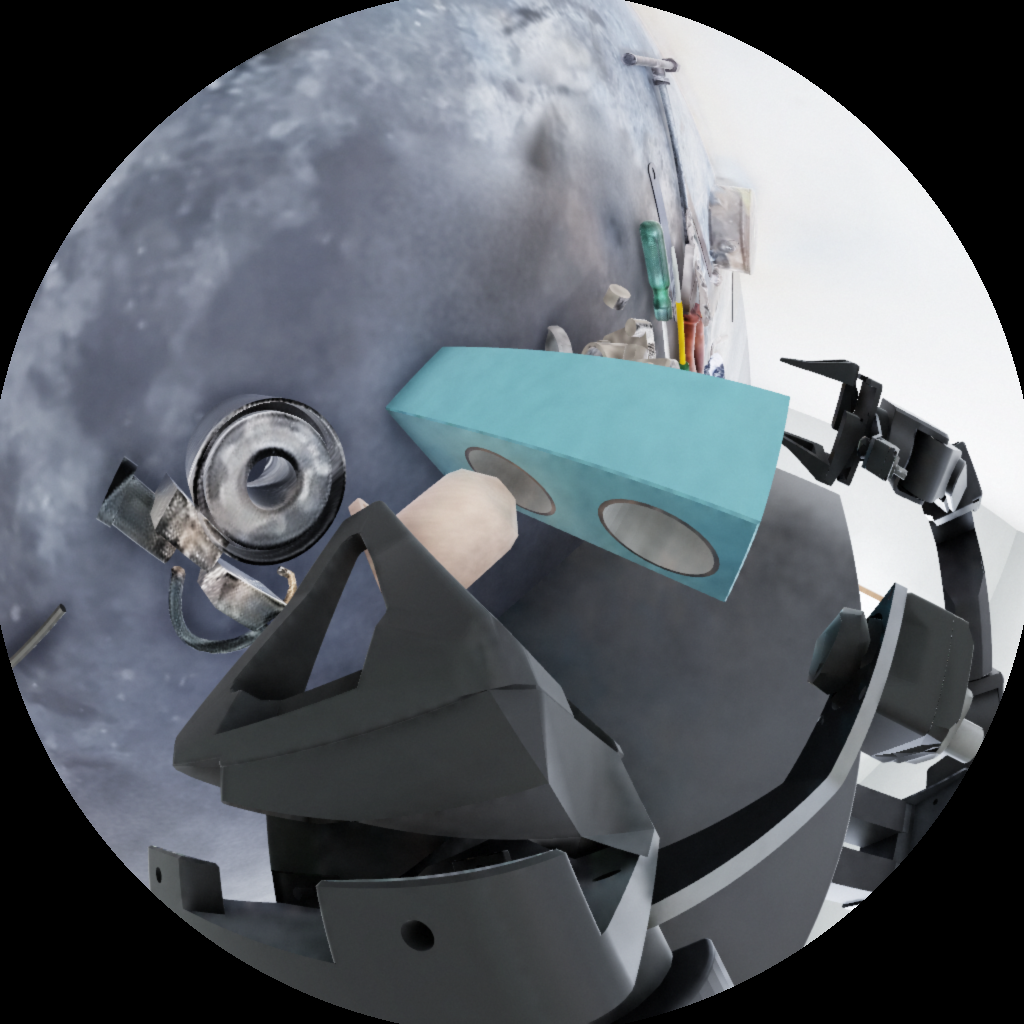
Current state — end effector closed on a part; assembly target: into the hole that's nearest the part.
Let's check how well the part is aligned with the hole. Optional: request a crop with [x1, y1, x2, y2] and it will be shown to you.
[370, 370, 570, 570]
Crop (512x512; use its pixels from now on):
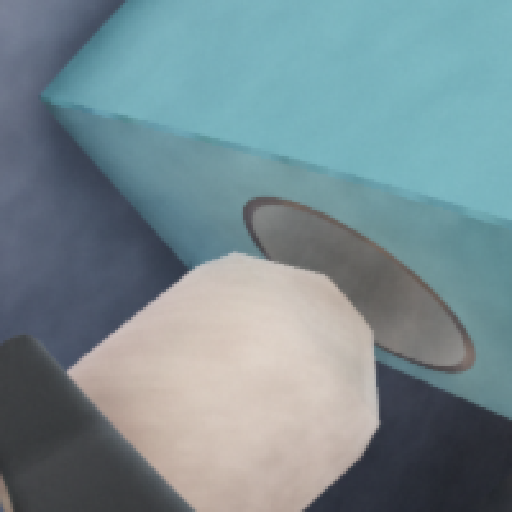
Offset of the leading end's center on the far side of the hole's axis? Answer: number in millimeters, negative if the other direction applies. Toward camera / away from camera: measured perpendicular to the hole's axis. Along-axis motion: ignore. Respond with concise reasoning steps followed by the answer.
Leading end at (347, 303), hole at (355, 289)
Gap along the axis ≈ 4.2 mm
Pushed straight in, it lands at (366, 277)
Its miss has a component of 16.3 px towards the camera
Scale that way ≈ 2.46 px/mm
Offset = 16.3 / 2.46 = 6.6 mm
Answer: -6.6
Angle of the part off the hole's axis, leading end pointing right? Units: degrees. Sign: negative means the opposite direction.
14
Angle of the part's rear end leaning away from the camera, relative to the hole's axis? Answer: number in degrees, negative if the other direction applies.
12
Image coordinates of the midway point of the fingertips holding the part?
(101, 495)
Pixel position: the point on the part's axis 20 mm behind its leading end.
(222, 409)
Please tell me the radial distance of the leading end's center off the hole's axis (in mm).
6.6
